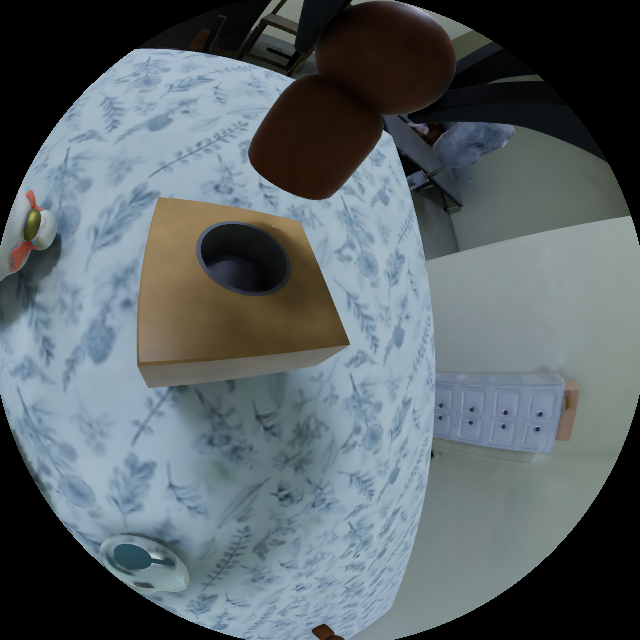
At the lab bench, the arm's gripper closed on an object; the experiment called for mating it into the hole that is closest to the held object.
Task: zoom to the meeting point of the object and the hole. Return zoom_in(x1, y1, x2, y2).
zoom_in(90, 0, 400, 310)
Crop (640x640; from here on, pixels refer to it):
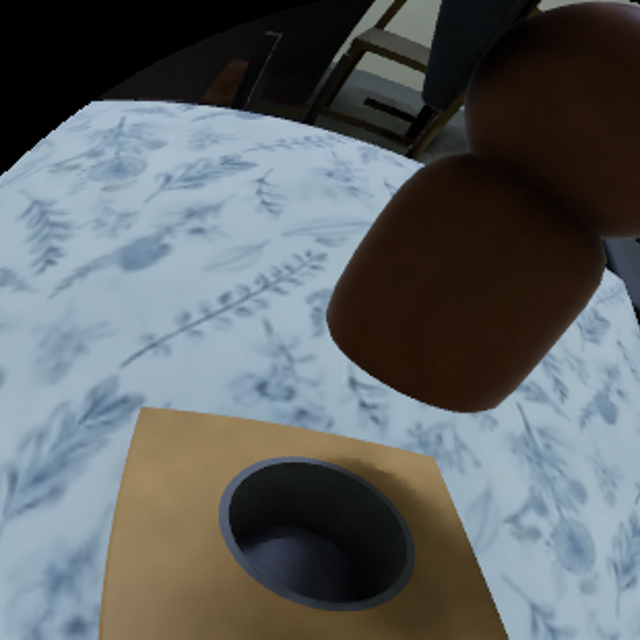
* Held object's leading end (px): (412, 357)
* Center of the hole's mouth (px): (322, 524)
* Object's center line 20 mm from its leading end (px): (486, 255)
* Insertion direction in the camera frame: [-0.55, 0.48, 0.69]
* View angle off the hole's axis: 49°
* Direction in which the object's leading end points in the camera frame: [-0.56, 0.44, 0.70]
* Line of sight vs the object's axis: 69°
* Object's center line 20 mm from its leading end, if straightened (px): (484, 253)
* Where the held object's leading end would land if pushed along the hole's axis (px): (337, 489)
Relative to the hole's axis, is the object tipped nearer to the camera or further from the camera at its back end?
Nearer
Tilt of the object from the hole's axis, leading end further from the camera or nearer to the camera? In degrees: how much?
2° further
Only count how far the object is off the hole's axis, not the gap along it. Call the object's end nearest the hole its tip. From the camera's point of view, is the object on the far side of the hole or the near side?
The far side
